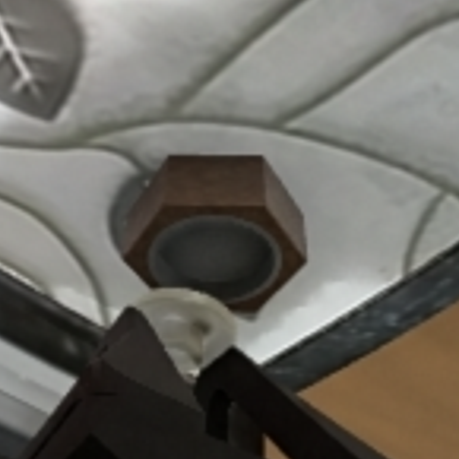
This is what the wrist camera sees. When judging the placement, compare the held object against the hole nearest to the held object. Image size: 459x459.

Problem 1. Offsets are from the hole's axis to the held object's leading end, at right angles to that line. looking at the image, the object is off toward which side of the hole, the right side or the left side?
the left side

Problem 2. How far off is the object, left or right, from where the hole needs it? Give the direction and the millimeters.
8.0 mm left
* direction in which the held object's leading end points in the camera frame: [0.14, -0.54, 0.83]
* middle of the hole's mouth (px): x=214, y=262
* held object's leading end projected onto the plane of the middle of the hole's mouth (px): x=183, y=290
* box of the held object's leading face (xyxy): [124, 285, 238, 359]

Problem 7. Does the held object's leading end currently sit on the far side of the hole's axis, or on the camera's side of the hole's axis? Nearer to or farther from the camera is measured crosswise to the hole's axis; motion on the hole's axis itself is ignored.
far side
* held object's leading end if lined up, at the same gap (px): x=213, y=297

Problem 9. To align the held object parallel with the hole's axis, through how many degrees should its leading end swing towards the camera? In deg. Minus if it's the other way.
+3
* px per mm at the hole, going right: 3.8
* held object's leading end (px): x=180, y=324
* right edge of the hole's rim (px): x=274, y=264
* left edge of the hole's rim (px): x=154, y=259

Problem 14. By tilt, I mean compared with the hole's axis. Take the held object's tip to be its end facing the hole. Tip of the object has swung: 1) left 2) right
2

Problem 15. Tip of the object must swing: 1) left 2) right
1
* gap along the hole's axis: 0.0118 m
